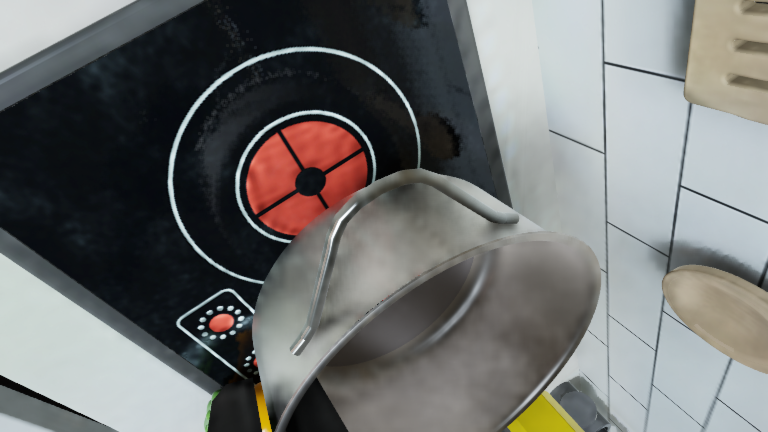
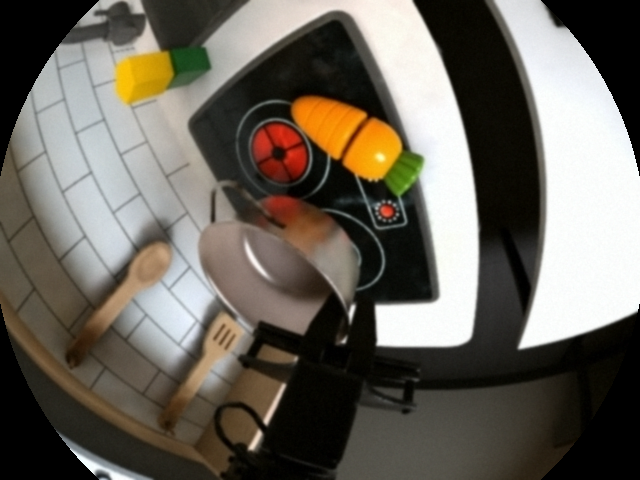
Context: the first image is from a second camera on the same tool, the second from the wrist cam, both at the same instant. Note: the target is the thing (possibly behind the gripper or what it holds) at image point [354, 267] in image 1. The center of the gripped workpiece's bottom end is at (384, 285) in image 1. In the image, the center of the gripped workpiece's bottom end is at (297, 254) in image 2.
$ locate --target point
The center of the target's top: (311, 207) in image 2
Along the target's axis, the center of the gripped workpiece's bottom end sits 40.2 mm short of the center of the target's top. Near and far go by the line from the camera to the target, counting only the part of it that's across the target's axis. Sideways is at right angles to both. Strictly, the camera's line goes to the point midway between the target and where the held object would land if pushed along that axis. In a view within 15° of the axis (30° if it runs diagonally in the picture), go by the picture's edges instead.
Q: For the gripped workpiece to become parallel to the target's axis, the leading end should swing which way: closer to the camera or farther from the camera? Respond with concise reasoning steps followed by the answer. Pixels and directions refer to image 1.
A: If it were straight, the gripped workpiece would be seen about 48° from end-on
It's seen about 52° from end-on
Its back end leans 52 - 48 = 4° farther from the camera, so its leading end points closer to the camera
So: Farther
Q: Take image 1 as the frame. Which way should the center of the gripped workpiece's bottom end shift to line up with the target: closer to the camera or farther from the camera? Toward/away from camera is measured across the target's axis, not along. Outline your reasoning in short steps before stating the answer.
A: Image 1: leading end at (384, 285), target at (354, 267)
Image 2: leading end at (297, 254), target at (311, 207)
Let g be the gap along the axis, d the offset away from image 1's camera, and s the offset to the right in image 1
s ≈ 6.2 mm
In image 1 it looks 13.0 mm out along the axis: 0.69 g + 0.73 d - 0.02 s = 13.0
In image 2 it looks 37.0 mm out along the axis: 0.63 g - 0.37 d + 0.68 s = 37.0
Solving: g = 40.3 mm, d = -20.1 mm
So: Farther
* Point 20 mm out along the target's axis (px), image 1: (370, 291)
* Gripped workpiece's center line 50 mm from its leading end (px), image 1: (454, 384)
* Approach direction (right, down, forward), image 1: [-0.44, -0.48, 0.76]
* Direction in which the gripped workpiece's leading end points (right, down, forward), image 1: [-0.46, -0.52, 0.72]
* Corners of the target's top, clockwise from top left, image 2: (190, 125), (338, 16), (433, 299), (300, 301)
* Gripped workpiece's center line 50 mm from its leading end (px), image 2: (264, 296)
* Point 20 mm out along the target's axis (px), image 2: (301, 219)
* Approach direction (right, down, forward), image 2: [0.36, -0.60, 0.71]
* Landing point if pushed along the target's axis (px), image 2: (315, 226)
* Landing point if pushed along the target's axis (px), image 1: (347, 235)
